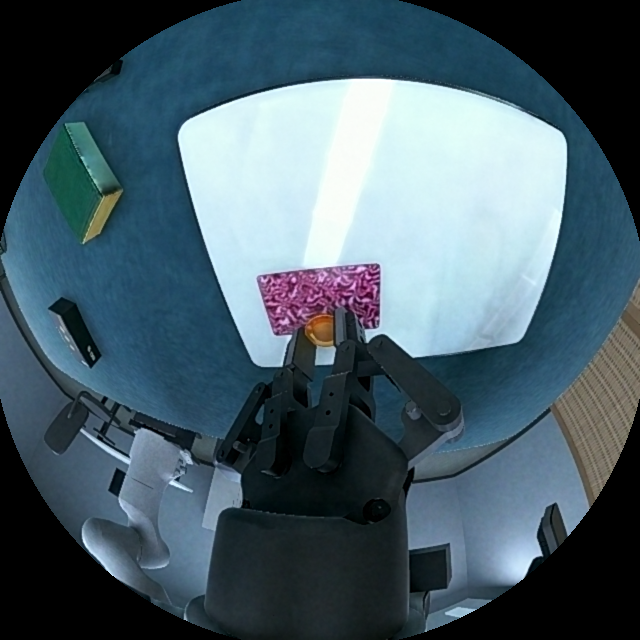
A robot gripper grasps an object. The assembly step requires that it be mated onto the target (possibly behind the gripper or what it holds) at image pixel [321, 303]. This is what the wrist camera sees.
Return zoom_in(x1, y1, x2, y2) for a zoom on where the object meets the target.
zoom_in(210, 160, 460, 410)
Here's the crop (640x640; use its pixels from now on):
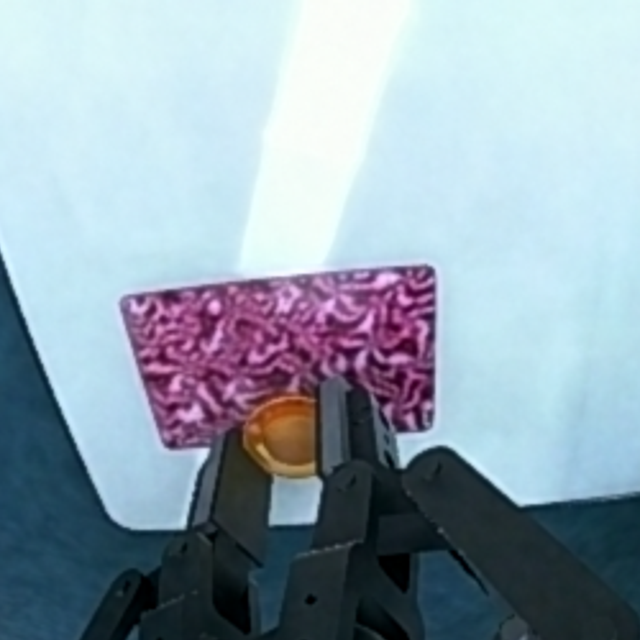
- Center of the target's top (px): (284, 367)
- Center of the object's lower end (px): (296, 431)
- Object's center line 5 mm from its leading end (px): (295, 442)
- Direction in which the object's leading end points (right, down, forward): [0.05, -0.62, 0.78]
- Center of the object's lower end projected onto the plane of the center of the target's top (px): (297, 407)
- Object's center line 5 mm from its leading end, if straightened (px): (295, 442)
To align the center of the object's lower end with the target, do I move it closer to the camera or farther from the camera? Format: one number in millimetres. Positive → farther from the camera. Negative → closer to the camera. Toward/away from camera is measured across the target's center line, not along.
-14.2
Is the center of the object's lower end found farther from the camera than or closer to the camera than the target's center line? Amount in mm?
14.2 mm farther
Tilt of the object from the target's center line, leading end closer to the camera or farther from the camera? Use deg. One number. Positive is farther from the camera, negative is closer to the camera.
-1
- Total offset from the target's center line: 14.9 mm
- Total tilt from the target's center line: 1 degree
